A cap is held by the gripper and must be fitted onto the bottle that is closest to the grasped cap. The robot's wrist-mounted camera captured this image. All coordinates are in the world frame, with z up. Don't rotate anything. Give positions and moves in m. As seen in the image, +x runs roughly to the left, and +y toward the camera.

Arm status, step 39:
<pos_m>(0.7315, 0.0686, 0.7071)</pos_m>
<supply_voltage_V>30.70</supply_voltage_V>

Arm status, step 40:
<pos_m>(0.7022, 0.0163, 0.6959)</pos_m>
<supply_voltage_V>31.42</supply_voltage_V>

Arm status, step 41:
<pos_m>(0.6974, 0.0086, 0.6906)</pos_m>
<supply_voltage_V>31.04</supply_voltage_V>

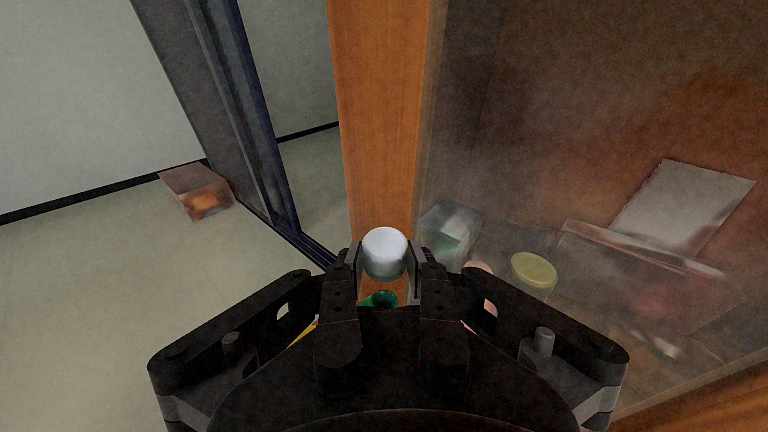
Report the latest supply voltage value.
31.04 V
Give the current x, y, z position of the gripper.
(0.6974, 0.0086, 0.6906)
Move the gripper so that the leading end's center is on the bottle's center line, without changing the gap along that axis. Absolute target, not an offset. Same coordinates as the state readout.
(0.6977, 0.0167, 0.6906)
